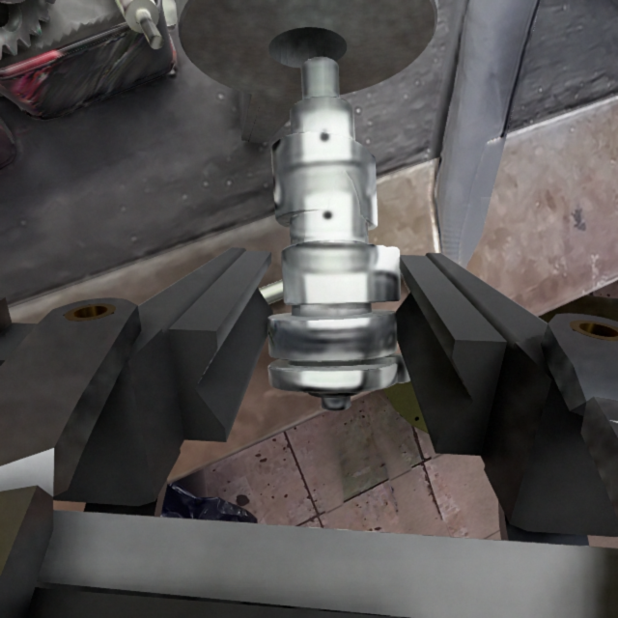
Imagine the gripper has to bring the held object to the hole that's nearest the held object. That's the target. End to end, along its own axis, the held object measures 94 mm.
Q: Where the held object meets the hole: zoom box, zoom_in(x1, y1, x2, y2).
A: zoom_in(120, 0, 500, 380)
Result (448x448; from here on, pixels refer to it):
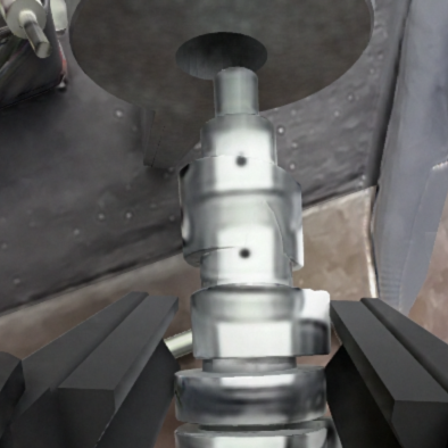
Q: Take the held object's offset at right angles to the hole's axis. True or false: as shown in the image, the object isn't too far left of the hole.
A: True
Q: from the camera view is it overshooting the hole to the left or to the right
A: to the right
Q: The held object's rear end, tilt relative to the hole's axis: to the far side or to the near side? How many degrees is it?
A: Near side, 4 degrees
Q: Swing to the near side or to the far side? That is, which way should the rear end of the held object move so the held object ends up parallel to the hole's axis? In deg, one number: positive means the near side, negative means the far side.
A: -4
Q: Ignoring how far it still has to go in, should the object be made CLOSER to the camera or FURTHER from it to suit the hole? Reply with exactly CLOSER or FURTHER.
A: CLOSER
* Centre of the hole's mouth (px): [221, 58]
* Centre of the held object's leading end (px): [235, 78]
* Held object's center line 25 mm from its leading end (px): [239, 192]
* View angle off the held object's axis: 61 degrees
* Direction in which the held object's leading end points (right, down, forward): [-0.04, -1.00, -0.07]
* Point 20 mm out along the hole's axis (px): [226, 158]
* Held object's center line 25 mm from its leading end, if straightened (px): [240, 194]
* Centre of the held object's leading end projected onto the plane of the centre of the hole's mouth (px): [235, 70]
